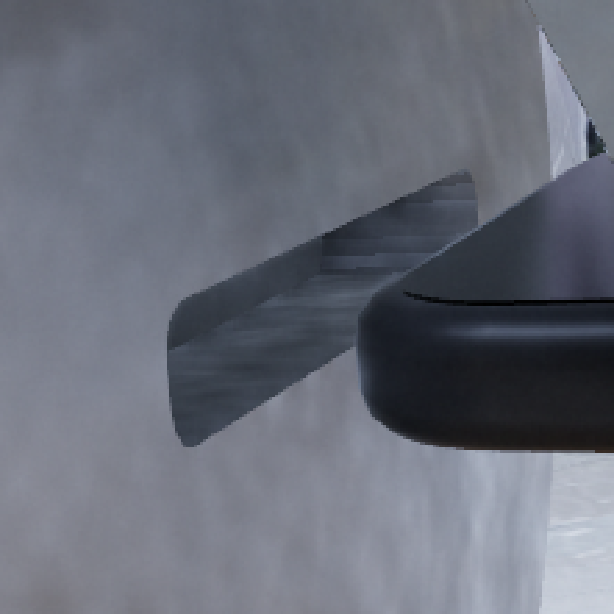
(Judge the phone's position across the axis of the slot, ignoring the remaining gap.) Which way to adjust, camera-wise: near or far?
Far.

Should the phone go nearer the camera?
No

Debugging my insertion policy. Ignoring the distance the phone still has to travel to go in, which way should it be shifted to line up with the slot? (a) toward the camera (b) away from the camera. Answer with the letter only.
b

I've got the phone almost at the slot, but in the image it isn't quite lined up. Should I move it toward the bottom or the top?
bottom

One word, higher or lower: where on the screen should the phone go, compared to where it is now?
lower
